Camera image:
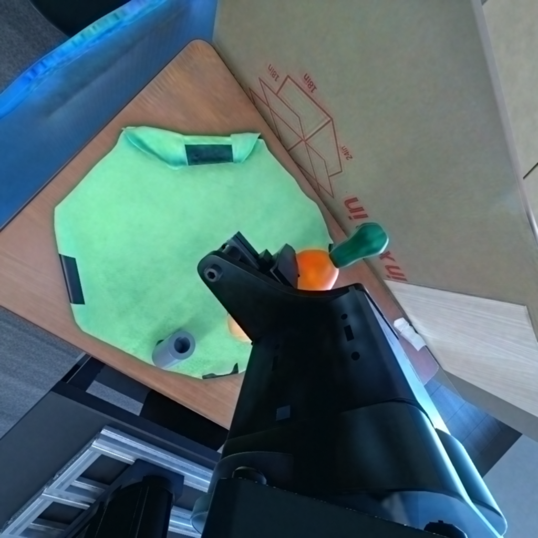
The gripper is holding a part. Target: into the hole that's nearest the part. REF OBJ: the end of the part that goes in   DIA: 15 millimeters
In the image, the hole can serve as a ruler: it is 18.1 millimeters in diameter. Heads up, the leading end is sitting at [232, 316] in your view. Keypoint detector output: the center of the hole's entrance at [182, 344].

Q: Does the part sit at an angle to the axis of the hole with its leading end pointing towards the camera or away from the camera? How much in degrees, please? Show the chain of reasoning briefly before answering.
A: If it were straight, the part would be seen about 43° from end-on
It's seen about 43° from end-on
Its tail end leans 43 - 43 = 0°
So: 0°
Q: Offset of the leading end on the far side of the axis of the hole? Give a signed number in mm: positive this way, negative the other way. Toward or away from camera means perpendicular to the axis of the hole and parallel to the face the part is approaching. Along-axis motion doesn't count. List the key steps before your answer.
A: Leading end at [232, 316], hole at [182, 344]
Gap along the axis ≈ 96.8 mm
Pushed straight in, it lands at [178, 348]
Its miss has a component of 5.6 px towards the camera
Scale that way ≈ 0.94 px/mm
Offset = 5.6 / 0.94 = 6.0 mm
So: -6.0
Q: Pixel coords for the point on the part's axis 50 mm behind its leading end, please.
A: [276, 289]
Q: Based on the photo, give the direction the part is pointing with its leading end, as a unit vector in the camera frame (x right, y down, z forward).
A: [-0.71, 0.49, 0.51]
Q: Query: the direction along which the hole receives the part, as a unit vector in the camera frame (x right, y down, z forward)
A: [-0.70, 0.49, 0.52]
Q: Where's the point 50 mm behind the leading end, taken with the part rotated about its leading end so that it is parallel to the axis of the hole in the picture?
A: [276, 289]
